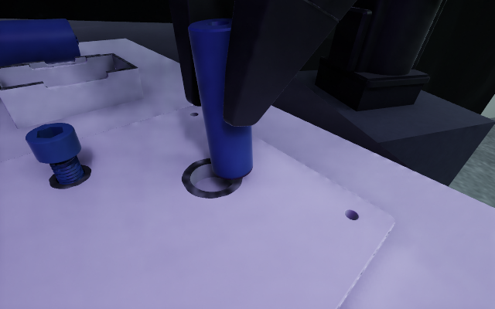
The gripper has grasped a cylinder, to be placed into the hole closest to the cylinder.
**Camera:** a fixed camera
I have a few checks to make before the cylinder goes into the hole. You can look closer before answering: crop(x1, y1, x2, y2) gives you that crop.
crop(120, 60, 340, 280)
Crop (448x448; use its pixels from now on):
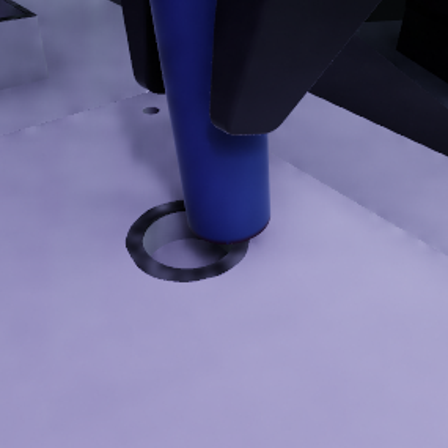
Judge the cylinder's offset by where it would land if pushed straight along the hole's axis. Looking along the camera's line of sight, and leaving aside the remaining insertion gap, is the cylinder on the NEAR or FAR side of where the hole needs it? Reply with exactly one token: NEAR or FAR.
FAR
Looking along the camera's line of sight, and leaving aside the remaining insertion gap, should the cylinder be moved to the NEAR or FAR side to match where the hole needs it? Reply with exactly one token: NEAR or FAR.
NEAR
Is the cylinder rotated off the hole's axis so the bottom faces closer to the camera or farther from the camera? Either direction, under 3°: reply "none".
none
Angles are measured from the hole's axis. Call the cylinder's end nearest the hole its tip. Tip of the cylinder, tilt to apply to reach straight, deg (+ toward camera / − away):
2°
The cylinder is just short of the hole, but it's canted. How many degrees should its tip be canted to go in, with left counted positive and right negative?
+6°
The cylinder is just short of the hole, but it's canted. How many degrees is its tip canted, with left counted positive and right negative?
-6°
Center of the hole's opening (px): [189, 236]
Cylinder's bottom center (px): [229, 217]
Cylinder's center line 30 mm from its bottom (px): [213, 66]
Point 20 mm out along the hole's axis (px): [186, 140]
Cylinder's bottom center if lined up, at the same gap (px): [189, 229]
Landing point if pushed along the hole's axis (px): [229, 224]
